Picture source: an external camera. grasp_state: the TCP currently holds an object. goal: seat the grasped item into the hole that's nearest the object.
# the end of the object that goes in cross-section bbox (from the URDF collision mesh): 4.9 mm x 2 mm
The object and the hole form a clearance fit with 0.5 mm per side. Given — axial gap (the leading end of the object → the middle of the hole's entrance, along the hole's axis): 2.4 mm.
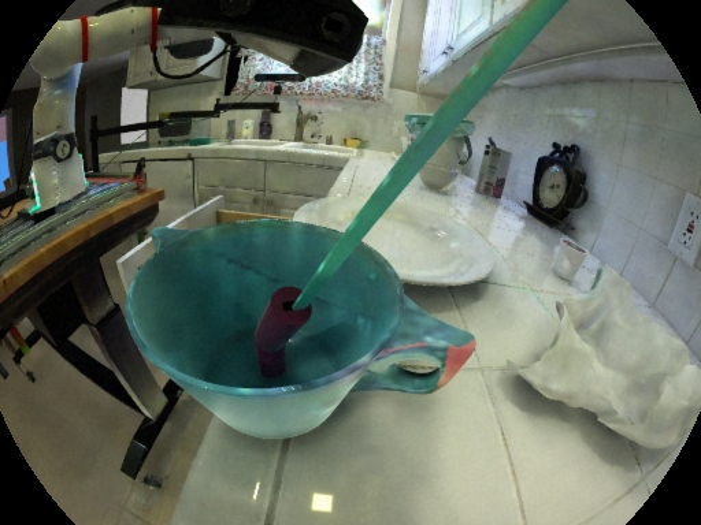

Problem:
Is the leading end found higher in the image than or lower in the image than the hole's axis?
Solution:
Lower
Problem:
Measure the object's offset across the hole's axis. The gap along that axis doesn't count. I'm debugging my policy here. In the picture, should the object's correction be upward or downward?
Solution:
Upward
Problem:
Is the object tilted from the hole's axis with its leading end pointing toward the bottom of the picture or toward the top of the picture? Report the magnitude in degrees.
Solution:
Up, 1 degree
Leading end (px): (298, 307)
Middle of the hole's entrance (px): (291, 305)
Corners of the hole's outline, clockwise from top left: (282, 302), (299, 300), (301, 308), (284, 310)
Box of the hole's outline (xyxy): [282, 300, 301, 310]
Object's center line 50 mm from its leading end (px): (391, 194)
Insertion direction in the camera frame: [-0.46, 0.52, 0.72]
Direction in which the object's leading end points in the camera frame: [-0.46, 0.51, 0.73]
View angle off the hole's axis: 28 degrees
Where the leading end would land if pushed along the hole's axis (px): (296, 310)
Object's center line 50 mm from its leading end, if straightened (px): (390, 192)
